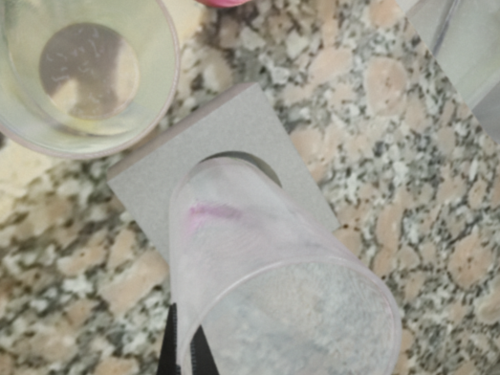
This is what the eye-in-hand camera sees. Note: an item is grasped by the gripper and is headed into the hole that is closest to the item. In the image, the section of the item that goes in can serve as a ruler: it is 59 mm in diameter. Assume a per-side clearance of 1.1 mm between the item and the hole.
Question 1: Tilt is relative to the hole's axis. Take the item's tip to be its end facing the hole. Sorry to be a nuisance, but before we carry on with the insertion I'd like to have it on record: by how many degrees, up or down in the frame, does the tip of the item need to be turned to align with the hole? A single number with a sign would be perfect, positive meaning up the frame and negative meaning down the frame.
-8.9°

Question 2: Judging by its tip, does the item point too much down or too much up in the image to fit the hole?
up

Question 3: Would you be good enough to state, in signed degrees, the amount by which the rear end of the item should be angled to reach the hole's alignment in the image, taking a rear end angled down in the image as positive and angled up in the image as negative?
-8.9°

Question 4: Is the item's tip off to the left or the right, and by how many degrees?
The right, 3.1°

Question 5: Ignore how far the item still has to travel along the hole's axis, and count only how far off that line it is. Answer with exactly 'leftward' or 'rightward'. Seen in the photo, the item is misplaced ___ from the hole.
leftward

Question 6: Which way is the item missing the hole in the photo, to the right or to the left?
It's missing it to the left.

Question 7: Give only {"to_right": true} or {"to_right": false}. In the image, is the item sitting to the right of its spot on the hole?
{"to_right": false}

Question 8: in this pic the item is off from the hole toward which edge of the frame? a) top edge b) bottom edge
a

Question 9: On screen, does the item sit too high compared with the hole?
Yes
